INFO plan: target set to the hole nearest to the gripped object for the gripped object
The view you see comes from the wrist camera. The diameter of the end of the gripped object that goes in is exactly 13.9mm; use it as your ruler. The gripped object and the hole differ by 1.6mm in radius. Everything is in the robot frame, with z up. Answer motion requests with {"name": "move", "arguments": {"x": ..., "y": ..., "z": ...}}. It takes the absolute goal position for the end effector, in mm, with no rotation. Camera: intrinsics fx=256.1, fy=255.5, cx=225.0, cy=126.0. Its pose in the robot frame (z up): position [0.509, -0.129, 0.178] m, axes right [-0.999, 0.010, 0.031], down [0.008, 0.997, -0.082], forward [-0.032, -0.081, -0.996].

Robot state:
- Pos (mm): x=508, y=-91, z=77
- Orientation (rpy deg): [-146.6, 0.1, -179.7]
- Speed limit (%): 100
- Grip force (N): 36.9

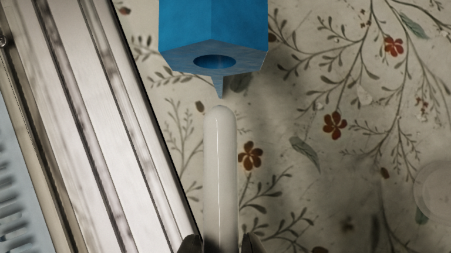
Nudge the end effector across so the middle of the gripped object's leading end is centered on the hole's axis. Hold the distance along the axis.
{"name": "move", "arguments": {"x": 510, "y": -91, "z": 75}}

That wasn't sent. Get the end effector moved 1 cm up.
{"name": "move", "arguments": {"x": 508, "y": -91, "z": 87}}
